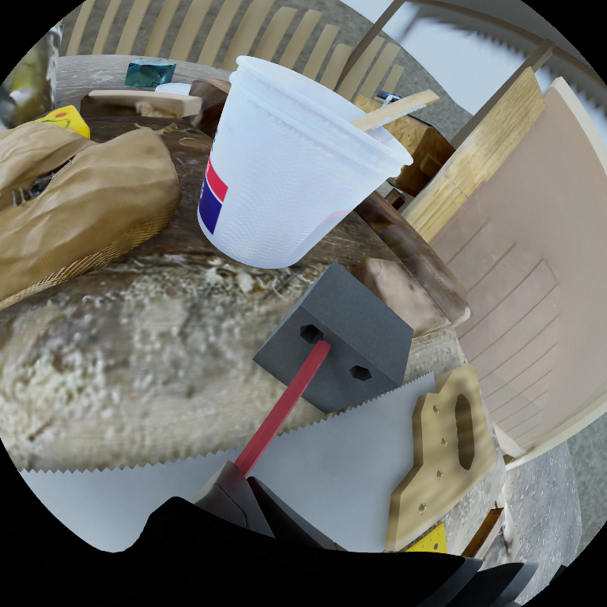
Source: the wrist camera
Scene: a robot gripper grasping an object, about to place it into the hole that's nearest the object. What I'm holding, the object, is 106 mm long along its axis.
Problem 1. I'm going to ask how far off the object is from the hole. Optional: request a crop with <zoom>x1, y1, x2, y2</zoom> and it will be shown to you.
<zoom>270, 300, 370, 400</zoom>
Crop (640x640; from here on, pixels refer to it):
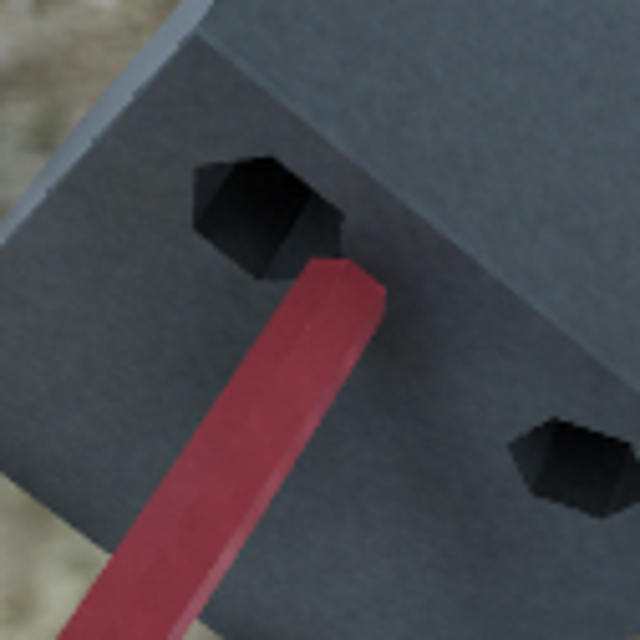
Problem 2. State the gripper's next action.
Tilt the object's rear end 3 degrees to the right and 6 degrees toward the viewer, pivoting on its leading end. Shift the object 7 mm to the left. Then guide it straight in.
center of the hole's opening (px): (265, 221)
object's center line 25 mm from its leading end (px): (142, 606)
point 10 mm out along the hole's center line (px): (197, 332)
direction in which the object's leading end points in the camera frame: [0.49, -0.62, 0.61]
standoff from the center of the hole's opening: 1 mm
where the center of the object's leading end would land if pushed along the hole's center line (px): (356, 271)
